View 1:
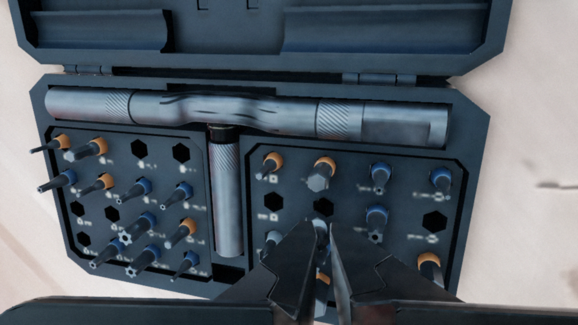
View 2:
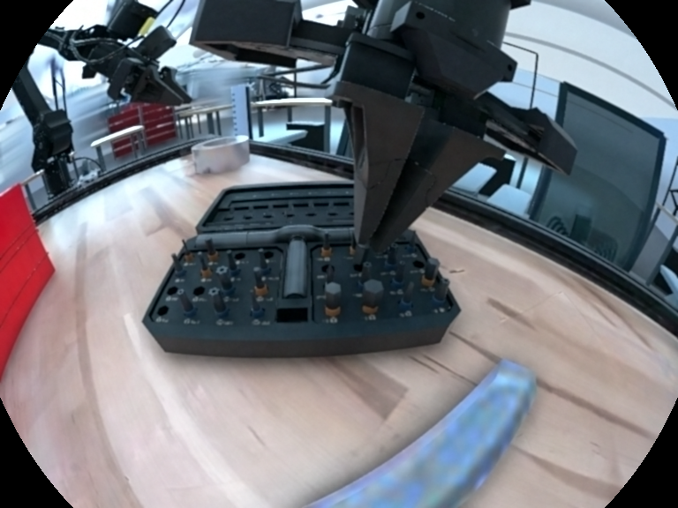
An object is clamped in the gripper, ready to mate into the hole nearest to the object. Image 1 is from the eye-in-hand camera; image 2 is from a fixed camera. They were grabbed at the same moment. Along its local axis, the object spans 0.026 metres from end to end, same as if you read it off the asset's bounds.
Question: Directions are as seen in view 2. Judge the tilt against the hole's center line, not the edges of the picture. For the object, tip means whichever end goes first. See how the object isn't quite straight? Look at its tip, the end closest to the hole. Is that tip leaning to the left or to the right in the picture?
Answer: Left

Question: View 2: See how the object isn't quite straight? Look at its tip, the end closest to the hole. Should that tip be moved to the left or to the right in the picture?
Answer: Right

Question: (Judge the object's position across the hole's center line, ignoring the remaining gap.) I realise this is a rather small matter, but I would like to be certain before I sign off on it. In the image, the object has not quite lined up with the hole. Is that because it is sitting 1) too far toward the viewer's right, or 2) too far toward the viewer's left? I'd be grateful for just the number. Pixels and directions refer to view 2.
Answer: 2

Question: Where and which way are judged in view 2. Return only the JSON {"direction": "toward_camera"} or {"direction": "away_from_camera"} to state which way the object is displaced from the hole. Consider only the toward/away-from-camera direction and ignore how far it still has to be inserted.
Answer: {"direction": "toward_camera"}

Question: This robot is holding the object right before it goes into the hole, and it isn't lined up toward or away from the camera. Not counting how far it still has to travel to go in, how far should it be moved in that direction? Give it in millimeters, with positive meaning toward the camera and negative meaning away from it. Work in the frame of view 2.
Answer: -2.6 mm

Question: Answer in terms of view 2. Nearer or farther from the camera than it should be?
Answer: nearer

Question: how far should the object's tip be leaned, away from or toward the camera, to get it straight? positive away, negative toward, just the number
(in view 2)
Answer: +16°
